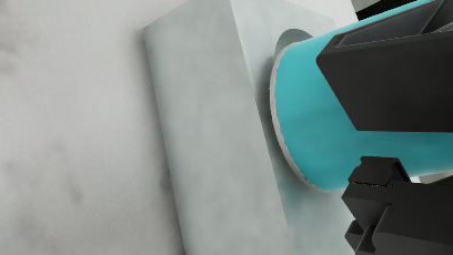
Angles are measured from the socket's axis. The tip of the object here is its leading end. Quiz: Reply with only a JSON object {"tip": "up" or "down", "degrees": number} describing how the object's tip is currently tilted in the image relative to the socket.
{"tip": "up", "degrees": 6.1}
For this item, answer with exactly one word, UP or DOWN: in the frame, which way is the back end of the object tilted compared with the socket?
DOWN
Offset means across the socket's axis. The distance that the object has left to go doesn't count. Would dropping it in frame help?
No
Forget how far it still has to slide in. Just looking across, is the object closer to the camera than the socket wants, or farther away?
closer
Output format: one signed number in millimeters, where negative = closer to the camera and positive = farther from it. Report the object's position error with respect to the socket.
-17.8
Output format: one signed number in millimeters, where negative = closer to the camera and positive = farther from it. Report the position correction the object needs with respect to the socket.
17.8
